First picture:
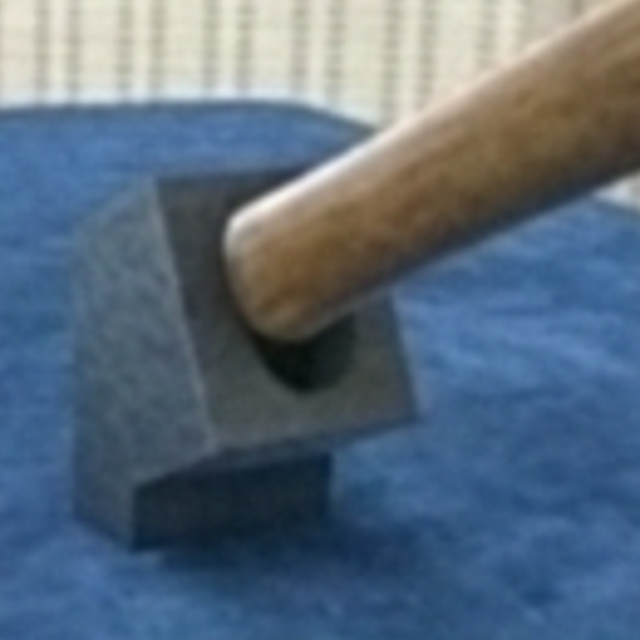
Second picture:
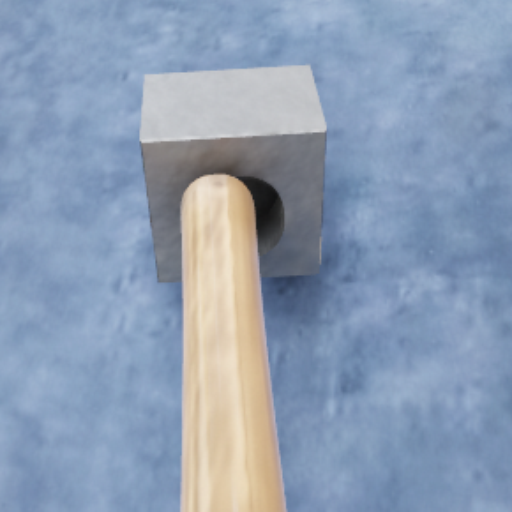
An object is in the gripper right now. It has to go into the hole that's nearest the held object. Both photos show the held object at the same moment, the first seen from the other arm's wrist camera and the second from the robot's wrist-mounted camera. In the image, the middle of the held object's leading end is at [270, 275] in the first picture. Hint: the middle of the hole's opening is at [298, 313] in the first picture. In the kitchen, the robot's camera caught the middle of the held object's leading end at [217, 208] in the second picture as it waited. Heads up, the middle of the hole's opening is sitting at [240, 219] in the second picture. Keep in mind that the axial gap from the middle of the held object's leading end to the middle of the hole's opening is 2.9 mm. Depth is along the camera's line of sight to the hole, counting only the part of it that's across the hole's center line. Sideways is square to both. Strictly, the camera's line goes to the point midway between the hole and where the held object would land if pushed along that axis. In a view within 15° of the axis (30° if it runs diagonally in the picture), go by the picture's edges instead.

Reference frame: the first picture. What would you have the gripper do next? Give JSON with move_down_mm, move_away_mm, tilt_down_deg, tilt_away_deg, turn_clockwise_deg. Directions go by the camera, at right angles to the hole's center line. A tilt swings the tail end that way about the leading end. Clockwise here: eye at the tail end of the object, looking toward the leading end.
{"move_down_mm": 8.8, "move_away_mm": 3.8, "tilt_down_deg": 1, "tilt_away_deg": 0, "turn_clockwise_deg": 0}
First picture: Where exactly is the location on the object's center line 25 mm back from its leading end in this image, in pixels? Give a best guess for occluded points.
[341, 236]
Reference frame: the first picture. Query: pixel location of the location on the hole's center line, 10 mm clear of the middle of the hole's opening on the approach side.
[326, 299]
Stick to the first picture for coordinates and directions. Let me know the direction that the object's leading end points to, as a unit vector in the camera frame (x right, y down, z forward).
[-0.51, 0.07, 0.86]
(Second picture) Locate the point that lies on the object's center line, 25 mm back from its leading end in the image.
[221, 274]
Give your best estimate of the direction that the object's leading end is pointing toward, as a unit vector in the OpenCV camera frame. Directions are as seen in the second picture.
[-0.02, -0.57, 0.82]
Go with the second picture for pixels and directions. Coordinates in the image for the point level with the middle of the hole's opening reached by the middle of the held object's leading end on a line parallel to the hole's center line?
[217, 201]
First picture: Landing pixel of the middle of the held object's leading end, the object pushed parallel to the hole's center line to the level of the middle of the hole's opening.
[263, 279]
